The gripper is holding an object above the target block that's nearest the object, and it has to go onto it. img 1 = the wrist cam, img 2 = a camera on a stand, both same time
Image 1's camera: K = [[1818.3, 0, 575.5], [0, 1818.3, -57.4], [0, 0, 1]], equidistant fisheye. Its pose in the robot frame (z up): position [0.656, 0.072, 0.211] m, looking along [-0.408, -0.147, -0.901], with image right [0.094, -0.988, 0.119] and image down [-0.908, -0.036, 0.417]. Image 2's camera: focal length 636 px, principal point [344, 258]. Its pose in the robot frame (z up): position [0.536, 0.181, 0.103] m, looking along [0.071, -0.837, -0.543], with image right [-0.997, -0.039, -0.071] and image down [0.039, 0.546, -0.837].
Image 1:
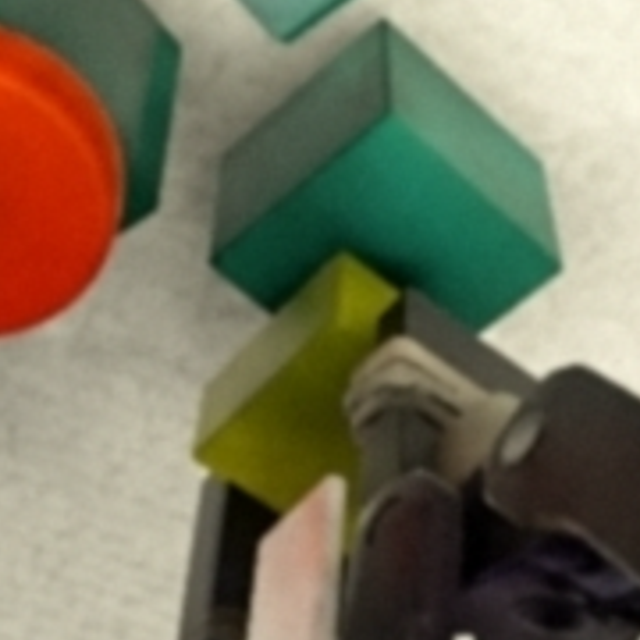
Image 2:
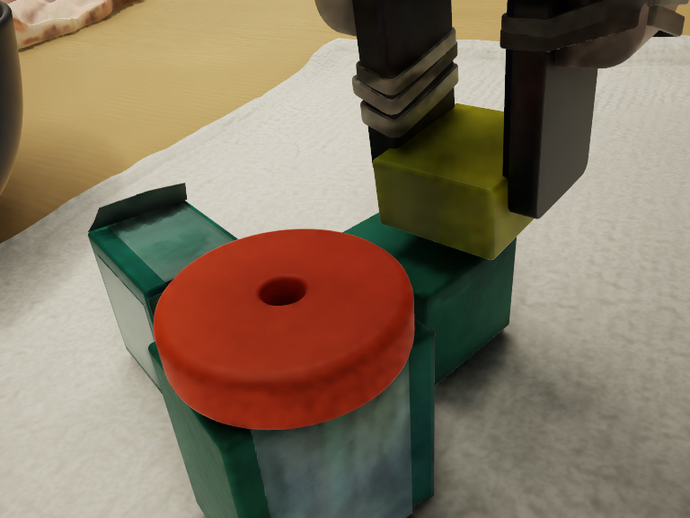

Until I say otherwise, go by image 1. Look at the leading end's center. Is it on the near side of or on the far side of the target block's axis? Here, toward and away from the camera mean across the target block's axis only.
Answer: far side

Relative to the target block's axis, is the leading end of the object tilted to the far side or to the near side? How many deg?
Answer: far side, 4°

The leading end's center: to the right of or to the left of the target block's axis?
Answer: left

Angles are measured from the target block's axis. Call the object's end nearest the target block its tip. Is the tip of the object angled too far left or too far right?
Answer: Too far right

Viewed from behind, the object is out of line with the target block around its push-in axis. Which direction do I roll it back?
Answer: Clockwise

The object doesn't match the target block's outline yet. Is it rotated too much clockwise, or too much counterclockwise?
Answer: It's rotated too much counterclockwise.

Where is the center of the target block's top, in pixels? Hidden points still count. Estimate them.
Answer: [387, 269]

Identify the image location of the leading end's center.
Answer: [364, 388]

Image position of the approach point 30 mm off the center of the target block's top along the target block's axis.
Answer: [396, 429]

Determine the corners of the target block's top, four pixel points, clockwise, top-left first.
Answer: [203, 265], [389, 110], [569, 271], [385, 411]

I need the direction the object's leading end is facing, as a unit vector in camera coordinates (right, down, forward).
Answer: [-0.08, -0.35, 0.93]

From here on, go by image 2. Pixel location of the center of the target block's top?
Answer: [417, 238]

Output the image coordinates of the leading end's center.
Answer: [473, 206]

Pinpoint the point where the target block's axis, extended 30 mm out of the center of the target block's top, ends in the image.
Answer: [415, 105]

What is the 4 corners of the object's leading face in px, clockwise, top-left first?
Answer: [378, 224], [457, 162], [566, 188], [492, 263]

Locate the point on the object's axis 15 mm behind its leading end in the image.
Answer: [471, 140]

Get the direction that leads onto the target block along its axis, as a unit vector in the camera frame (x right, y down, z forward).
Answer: [0.07, 0.84, 0.54]

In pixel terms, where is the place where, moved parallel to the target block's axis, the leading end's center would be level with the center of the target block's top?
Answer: [471, 242]

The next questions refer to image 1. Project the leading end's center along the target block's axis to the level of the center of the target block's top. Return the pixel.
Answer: [363, 344]
